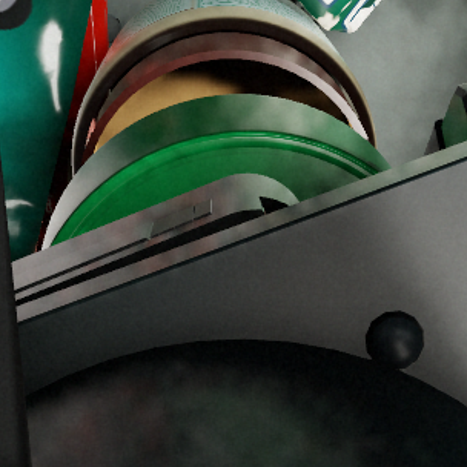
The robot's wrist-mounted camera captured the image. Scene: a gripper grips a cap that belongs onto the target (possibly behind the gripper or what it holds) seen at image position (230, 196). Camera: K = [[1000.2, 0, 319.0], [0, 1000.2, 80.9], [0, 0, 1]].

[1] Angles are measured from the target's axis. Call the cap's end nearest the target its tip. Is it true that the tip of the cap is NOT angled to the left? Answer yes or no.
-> no
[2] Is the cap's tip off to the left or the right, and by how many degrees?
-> The left, 2°
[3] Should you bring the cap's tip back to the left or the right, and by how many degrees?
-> The right, 2°
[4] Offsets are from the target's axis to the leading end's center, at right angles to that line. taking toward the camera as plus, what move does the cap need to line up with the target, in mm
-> +6.8 mm
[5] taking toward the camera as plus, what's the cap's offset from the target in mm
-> -6.8 mm
